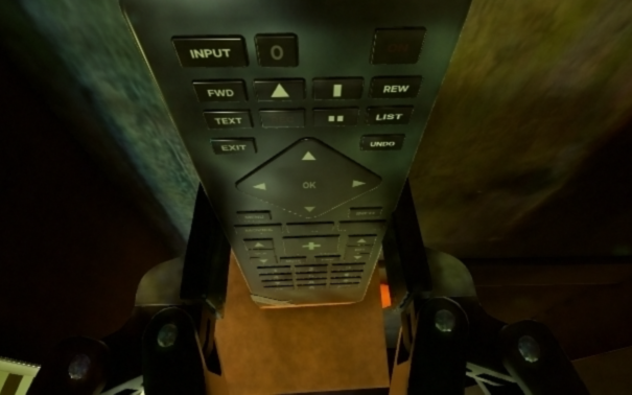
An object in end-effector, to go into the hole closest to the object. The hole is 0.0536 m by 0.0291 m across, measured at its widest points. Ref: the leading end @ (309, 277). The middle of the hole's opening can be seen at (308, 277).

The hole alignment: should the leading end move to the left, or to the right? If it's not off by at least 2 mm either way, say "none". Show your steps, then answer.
Leading end at (309, 277), hole at (308, 277)
Gap along the axis ≈ 17.3 mm
Pushed straight in, it lands at (309, 277)
Its miss has a component of 0.2 px to the right
Scale that way ≈ 1.83 px/mm
Offset = 0.2 / 1.83 = 0.1 mm
So: none
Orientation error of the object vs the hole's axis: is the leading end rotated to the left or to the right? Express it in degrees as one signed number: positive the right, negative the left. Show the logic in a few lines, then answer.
Leading end at (309, 277)
50 mm back along its center line: (307, 236)
If it were straight, that would be at (310, 276)
The difference has a component of 3.2 px to the left
At about 2.59 px/mm, that's 3.2 / 2.59 = 1.2 mm
Its rear end leans asin(1.2 / 50) = 1° that way, so its leading end points to the right
So: +1
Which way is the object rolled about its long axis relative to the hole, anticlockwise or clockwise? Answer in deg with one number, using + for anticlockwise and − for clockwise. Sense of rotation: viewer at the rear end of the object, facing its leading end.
-1
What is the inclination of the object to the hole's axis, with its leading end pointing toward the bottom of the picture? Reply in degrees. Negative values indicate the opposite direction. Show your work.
Leading end at (309, 277)
50 mm back along its center line: (307, 236)
If it were straight, that would be at (310, 276)
The difference has a component of 39.9 px toward the top of the picture
At about 2.7 px/mm, that's 39.9 / 2.7 = 14.8 mm
Its rear end leans asin(14.8 / 50) = 17° that way, so its leading end points toward the bottom of the picture
So: +17
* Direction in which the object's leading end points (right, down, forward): [-0.01, 0.61, 0.79]
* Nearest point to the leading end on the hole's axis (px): (309, 276)
